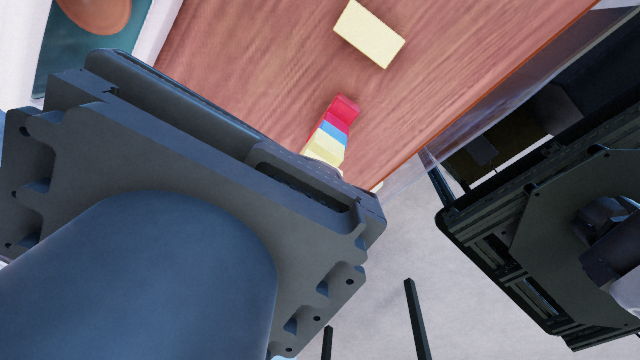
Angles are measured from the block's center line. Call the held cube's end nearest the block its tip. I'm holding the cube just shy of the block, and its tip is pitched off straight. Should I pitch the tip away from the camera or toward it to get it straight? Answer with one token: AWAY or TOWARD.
TOWARD

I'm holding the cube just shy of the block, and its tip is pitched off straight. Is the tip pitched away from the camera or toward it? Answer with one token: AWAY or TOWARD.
AWAY

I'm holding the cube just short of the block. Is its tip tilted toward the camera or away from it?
Away from the camera.

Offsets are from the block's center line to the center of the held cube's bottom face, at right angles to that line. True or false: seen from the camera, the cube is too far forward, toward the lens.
True
